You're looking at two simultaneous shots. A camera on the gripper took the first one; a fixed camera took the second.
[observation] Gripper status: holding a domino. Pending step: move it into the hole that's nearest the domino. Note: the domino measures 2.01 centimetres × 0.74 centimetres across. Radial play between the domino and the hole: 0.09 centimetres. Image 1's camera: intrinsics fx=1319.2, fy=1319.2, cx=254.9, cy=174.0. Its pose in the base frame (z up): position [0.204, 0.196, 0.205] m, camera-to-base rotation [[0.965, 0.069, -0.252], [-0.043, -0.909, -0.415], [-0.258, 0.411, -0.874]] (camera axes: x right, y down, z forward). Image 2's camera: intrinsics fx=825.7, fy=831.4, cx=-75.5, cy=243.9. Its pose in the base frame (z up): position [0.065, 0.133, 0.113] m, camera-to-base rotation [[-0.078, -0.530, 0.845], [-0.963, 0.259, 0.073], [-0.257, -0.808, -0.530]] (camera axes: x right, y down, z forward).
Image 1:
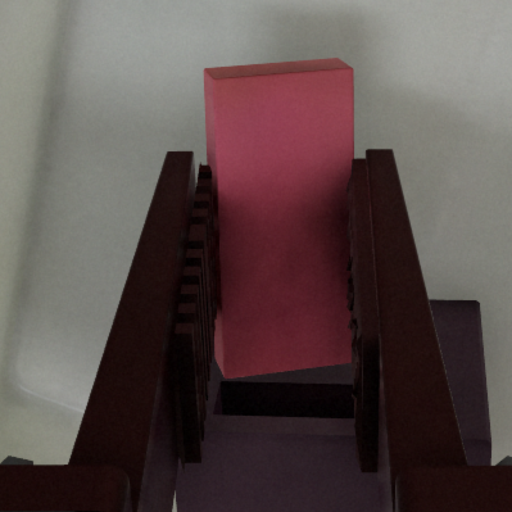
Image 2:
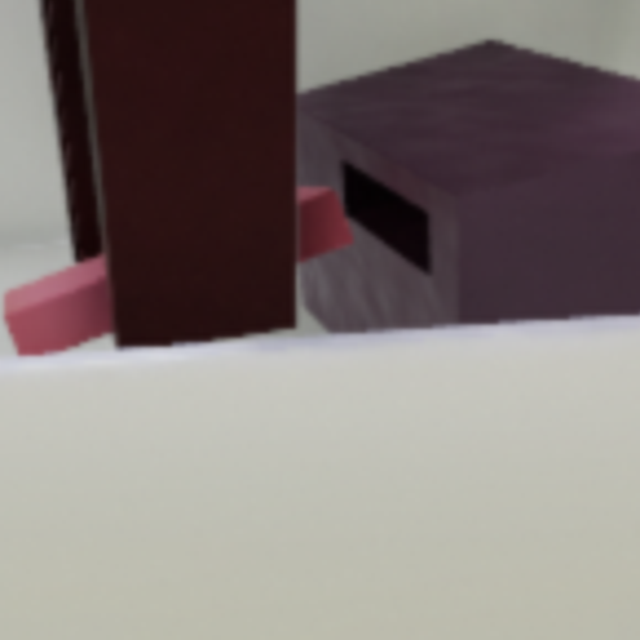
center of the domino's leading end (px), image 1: (284, 361)
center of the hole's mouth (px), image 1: (286, 399)
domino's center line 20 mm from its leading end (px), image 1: (281, 236)
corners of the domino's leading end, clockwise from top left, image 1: (214, 359), (341, 343), (355, 363), (224, 380)
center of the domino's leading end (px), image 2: (316, 210)
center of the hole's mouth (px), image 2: (382, 213)
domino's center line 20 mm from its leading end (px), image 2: (177, 263)
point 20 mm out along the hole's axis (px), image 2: (240, 251)
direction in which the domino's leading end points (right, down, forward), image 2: [0.92, -0.37, -0.12]
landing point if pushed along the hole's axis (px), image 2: (380, 193)
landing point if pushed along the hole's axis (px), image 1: (286, 410)

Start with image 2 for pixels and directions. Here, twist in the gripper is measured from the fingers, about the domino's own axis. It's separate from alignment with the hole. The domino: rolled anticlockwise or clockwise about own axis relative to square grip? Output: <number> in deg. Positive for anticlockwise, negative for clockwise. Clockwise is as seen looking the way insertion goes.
16

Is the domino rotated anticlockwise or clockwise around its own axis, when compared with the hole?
anticlockwise

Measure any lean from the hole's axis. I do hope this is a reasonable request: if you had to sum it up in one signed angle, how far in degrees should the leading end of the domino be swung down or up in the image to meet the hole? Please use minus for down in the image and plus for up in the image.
-6°

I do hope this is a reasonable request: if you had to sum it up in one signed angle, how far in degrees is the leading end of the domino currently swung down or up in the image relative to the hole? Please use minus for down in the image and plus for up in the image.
+6°

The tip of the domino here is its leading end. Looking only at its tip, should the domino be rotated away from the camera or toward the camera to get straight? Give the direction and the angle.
Away from the camera, 4°

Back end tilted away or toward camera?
away

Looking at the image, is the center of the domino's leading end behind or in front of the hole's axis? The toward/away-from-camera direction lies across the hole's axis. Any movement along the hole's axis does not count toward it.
in front

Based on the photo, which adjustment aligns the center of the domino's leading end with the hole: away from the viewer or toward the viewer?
away
